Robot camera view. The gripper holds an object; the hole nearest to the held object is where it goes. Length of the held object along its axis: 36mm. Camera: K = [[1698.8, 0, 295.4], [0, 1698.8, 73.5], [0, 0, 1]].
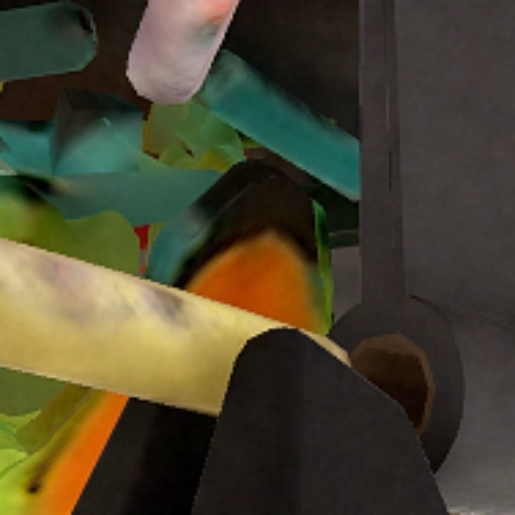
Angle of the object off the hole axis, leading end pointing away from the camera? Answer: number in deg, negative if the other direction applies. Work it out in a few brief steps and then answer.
Leading end at (333, 392)
20 mm back along its center line: (93, 329)
If it were straight, that would be at (93, 350)
The difference has a component of 4.6 px further from the camera
At about 11.8 px/mm, that's 4.6 / 11.8 = 0.4 mm
Its back end leans asin(0.4 / 20) = 1° that way, so its leading end points nearer to the camera
Final answer: -1
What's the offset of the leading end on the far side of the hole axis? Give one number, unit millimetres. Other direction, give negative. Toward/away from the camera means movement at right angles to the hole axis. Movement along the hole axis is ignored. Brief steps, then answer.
Leading end at (333, 392), hole at (382, 396)
Gap along the axis ≈ 7.0 mm
Pushed straight in, it lands at (403, 405)
Its miss has a component of 22.0 px nearer to the camera
Scale that way ≈ 11.66 px/mm
Offset = 22.0 / 11.66 = 1.9 mm
Final answer: -1.9
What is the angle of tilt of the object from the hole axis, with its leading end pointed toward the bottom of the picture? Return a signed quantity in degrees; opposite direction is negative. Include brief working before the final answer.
Leading end at (333, 392)
20 mm back along its center line: (93, 329)
If it were straight, that would be at (93, 350)
The difference has a component of 20.7 px toward the top of the picture
At about 18.5 px/mm, that's 20.7 / 18.5 = 1.1 mm
Its back end leans asin(1.1 / 20) = 3° that way, so its leading end points toward the bottom of the picture
Final answer: 3
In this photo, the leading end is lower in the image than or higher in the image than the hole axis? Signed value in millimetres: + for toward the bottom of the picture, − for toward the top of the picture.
0.3
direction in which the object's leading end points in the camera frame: [0.67, 0.30, 0.67]
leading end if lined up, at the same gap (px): (312, 383)
